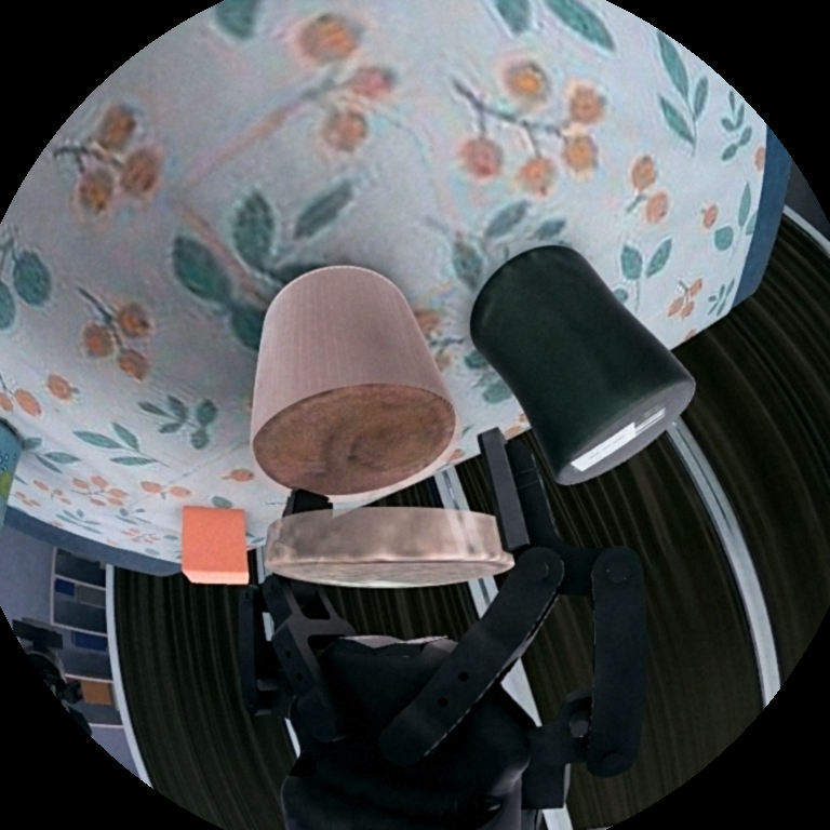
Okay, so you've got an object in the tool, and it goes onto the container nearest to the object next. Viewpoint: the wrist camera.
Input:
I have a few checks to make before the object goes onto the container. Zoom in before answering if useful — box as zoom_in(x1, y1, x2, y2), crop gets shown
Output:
zoom_in(200, 320, 570, 690)
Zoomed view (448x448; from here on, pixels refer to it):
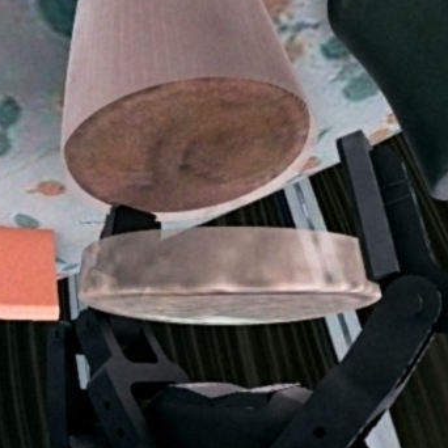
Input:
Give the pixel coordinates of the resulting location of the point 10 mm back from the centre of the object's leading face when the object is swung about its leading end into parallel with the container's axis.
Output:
(238, 306)
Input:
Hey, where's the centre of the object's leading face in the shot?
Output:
(229, 272)
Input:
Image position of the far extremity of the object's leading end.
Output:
(233, 294)
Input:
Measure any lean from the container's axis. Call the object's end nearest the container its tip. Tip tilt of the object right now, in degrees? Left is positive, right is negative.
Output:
-12°
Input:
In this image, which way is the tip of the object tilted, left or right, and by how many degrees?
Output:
Right, 12 degrees
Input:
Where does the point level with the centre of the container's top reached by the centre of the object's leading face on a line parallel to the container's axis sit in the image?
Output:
(206, 171)
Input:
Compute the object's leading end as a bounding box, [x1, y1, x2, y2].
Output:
[82, 226, 375, 294]
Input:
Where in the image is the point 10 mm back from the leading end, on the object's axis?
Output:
(230, 307)
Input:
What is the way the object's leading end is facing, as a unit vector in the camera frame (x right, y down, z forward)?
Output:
[-0.04, -0.81, 0.58]
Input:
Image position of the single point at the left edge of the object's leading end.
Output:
(92, 267)
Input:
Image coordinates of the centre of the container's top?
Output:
(191, 161)
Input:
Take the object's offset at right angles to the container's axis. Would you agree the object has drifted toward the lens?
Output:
No
